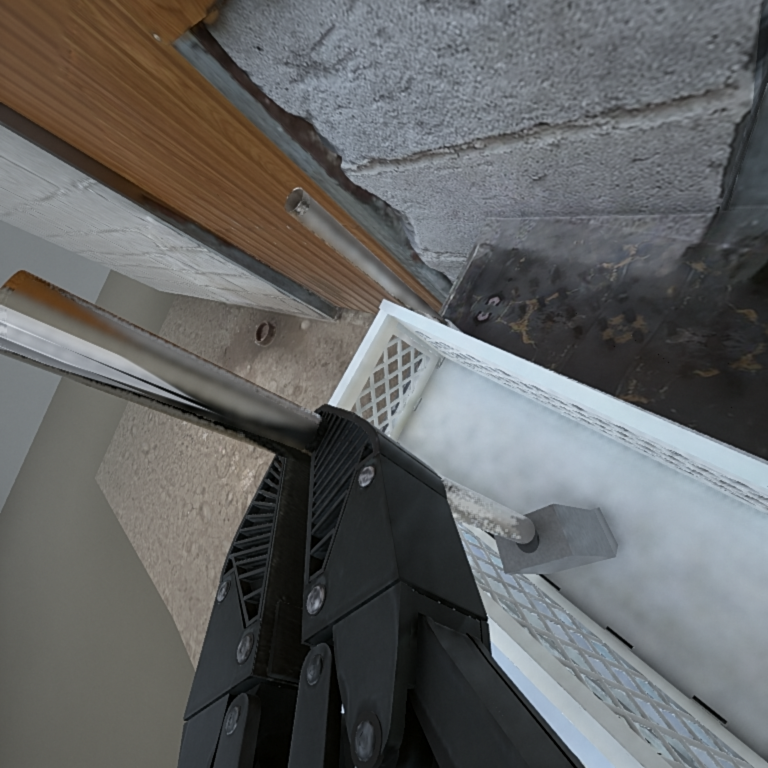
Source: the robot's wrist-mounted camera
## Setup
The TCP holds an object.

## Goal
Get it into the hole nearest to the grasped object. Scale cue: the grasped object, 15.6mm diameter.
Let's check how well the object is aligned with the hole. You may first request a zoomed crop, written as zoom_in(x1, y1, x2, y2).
zoom_in(450, 460, 600, 610)
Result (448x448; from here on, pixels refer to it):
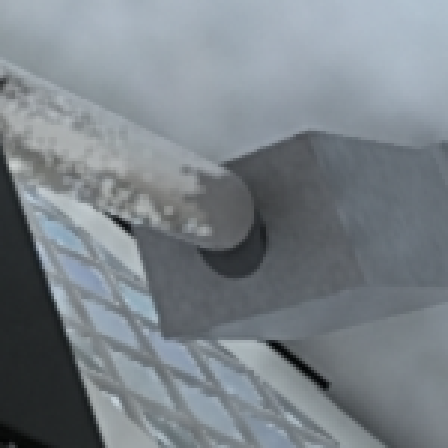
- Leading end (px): (214, 207)
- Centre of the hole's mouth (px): (229, 233)
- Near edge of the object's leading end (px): (254, 212)
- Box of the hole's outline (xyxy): [193, 190, 267, 278]
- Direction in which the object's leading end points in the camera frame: [0.65, 0.43, 0.63]
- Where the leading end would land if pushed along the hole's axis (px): (245, 210)
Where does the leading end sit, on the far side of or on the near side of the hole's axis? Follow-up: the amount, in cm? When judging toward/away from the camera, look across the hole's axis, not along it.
Near side, 0.40 cm
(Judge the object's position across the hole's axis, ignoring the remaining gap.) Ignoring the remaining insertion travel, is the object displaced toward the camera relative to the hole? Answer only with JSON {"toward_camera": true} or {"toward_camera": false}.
{"toward_camera": true}
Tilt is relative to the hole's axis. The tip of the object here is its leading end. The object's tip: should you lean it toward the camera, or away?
toward
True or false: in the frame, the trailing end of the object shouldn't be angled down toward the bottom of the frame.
False
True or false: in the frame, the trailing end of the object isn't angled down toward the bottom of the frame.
True
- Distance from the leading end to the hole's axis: 0.61 cm
